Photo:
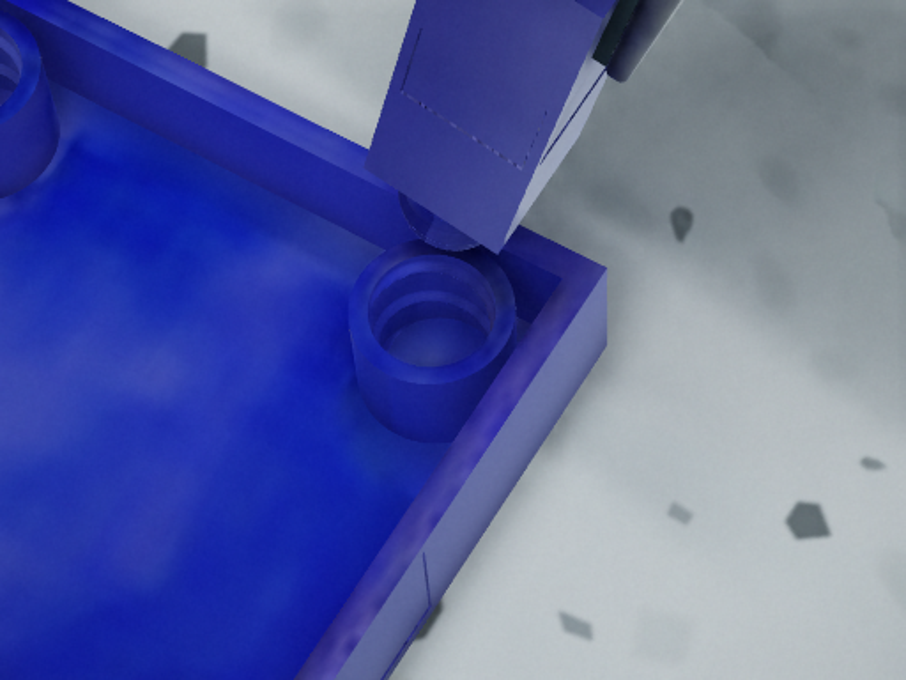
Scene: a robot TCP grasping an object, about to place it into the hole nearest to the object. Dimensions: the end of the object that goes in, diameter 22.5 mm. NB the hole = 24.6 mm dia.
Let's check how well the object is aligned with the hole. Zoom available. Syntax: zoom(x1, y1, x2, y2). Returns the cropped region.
zoom(130, 0, 630, 500)
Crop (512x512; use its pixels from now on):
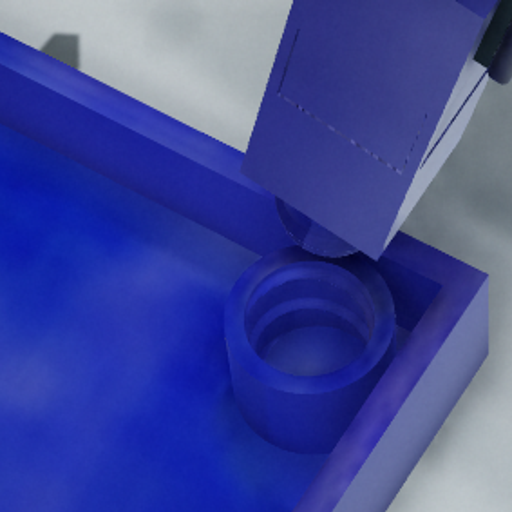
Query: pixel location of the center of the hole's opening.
(309, 318)
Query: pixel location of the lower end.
(329, 208)
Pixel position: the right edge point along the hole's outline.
(375, 311)
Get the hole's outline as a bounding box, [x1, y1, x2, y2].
[244, 261, 374, 376]
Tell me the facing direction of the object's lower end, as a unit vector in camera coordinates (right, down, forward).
[-0.15, 0.34, 0.93]
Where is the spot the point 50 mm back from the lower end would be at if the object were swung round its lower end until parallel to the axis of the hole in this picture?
(317, 60)
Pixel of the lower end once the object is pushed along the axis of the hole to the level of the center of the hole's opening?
(331, 229)
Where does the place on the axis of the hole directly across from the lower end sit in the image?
(307, 297)
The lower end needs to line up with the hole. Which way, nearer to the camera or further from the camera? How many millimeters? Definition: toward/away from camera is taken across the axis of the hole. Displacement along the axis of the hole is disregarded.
Nearer, 19.1 mm
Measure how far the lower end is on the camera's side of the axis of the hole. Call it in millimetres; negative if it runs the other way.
-19.1
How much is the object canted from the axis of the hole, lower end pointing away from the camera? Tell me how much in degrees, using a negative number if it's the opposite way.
10
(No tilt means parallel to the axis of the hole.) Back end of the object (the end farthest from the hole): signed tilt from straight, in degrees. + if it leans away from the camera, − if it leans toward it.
-10°
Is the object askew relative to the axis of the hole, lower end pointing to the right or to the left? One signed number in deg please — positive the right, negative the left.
-10
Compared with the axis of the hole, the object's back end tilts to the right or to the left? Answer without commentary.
Right
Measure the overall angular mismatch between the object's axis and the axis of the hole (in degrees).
14 degrees
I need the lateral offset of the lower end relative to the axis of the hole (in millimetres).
19.9 mm
